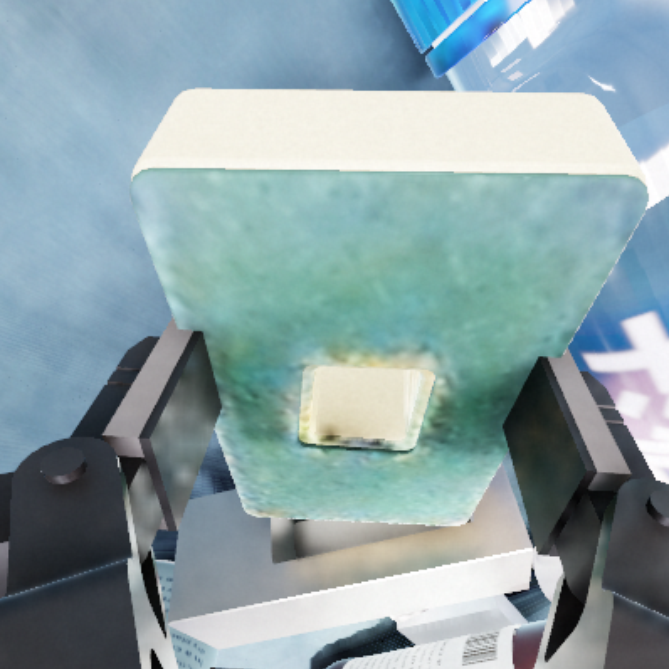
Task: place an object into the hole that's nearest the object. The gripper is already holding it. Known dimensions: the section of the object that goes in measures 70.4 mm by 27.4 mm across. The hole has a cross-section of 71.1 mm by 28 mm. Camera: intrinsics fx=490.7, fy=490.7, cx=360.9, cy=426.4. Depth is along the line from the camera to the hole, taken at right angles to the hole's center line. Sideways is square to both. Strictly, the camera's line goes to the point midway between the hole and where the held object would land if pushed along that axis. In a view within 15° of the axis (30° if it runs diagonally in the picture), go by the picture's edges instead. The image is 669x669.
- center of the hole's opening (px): (366, 506)
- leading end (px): (356, 484)
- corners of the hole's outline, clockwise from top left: (270, 494), (456, 451), (476, 521), (271, 564)
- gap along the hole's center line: 15 mm
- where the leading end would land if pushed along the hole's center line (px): (366, 505)
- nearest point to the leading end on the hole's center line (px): (356, 486)
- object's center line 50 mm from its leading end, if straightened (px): (309, 387)
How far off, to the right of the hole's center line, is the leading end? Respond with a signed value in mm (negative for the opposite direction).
0
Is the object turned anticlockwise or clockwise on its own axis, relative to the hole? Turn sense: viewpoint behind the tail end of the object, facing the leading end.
clockwise
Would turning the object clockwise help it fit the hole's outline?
No.
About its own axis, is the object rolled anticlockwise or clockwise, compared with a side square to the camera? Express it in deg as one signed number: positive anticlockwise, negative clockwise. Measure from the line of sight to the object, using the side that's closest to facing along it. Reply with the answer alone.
2
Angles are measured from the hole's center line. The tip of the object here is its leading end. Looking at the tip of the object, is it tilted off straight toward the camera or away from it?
Away
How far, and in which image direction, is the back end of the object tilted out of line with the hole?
14° to the right
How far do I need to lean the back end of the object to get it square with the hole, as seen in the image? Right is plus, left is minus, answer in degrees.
-14°
